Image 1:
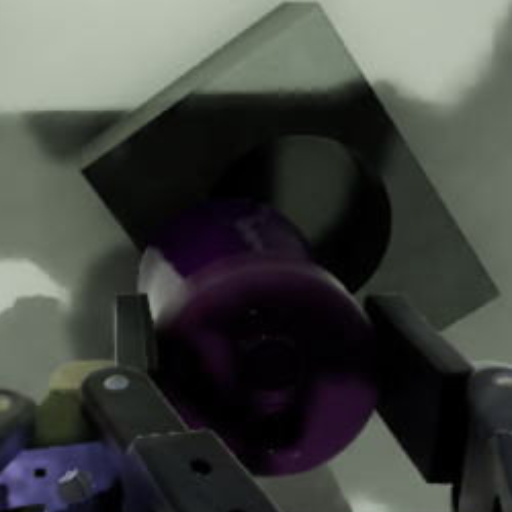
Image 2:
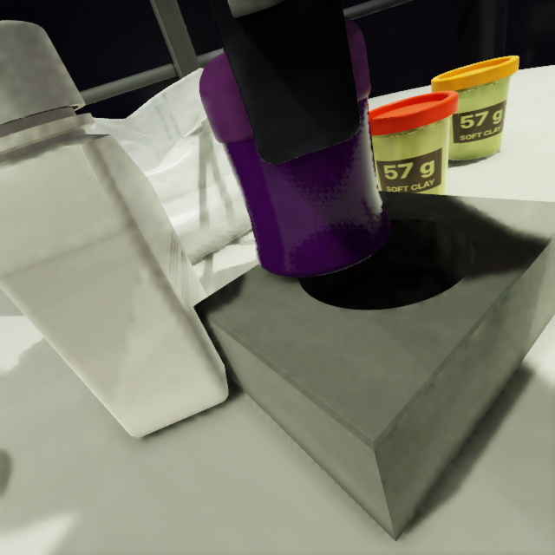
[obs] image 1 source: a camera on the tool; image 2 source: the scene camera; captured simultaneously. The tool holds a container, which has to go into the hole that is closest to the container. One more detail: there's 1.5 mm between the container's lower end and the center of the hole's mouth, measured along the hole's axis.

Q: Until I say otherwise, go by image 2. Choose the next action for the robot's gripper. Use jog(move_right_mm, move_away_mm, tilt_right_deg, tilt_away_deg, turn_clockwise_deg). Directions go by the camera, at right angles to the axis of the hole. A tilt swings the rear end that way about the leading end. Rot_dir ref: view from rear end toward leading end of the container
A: jog(16.4, -15.4, 0, 0, 0)
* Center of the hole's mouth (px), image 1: (295, 229)
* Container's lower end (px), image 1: (226, 281)
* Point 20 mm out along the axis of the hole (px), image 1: (316, 253)
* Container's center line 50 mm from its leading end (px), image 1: (264, 370)
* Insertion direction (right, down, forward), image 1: [0.03, -0.28, 0.96]
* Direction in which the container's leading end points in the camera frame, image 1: [0.03, -0.28, 0.96]
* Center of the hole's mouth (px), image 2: (378, 256)
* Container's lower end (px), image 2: (321, 240)
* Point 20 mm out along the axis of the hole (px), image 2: (368, 192)
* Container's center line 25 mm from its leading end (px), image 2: (303, 170)
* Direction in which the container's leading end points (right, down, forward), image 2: [0.28, 0.82, 0.50]
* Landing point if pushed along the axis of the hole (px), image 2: (322, 244)
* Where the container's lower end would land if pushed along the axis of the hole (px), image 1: (225, 279)
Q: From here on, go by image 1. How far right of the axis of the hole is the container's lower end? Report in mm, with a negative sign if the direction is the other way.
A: -17
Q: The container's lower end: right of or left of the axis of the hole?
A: Left
